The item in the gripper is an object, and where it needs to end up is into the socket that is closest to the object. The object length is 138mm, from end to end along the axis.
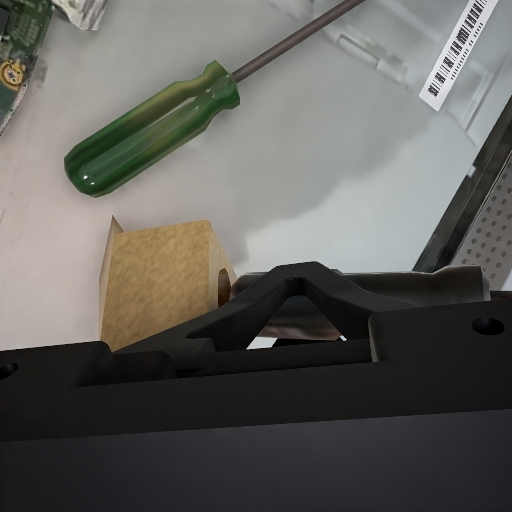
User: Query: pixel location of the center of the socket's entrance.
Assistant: (226, 305)
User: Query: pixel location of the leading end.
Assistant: (236, 303)
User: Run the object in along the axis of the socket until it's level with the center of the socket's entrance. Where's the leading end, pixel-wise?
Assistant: (229, 304)
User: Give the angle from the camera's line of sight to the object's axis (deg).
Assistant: 67.4
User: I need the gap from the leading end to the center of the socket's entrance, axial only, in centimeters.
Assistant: 0.23
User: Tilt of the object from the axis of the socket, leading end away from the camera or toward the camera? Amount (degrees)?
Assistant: 11.5° away
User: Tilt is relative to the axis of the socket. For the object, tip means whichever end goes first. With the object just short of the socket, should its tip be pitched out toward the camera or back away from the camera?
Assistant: Out toward the camera
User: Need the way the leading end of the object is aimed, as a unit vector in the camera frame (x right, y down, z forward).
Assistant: [-0.94, 0.04, 0.34]
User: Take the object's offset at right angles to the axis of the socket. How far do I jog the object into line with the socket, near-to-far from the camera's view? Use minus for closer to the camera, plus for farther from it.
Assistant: -4.2 mm
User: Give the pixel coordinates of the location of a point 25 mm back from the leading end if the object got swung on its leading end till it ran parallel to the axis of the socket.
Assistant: (310, 293)
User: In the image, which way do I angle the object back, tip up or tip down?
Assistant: Tip down
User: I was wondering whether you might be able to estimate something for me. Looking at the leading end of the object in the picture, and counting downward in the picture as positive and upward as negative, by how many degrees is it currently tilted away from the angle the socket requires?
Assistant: -6.4°
